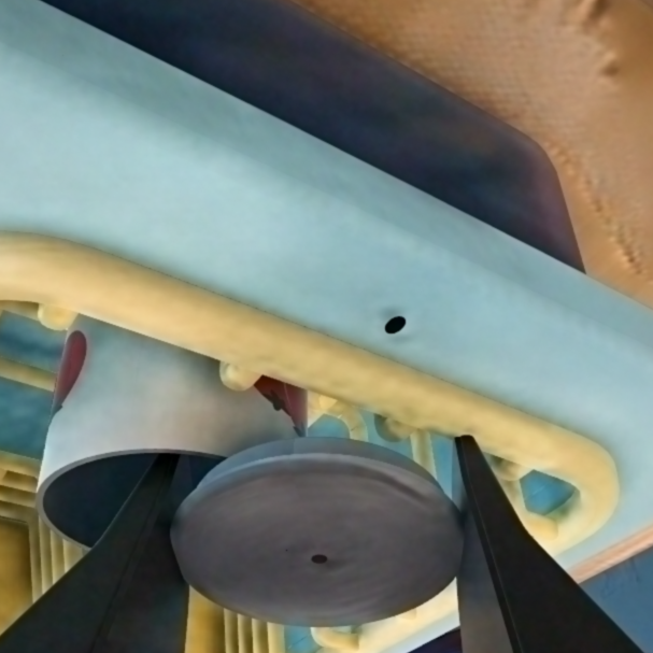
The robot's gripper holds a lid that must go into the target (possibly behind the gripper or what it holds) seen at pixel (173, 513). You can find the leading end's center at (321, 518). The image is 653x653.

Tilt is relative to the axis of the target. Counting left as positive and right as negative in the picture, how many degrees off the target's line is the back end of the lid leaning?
3°

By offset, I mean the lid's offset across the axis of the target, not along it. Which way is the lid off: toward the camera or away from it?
Toward the camera, 11.0 mm.

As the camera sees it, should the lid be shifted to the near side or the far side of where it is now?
the far side

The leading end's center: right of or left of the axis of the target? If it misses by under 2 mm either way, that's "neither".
right

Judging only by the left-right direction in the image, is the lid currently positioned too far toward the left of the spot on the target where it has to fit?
No

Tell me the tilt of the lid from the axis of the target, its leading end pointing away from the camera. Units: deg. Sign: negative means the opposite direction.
8
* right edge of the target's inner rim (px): (298, 515)
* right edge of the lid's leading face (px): (447, 525)
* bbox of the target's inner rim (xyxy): [41, 449, 297, 563]
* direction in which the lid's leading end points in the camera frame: [-0.03, -0.73, 0.68]
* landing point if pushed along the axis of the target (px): (320, 485)
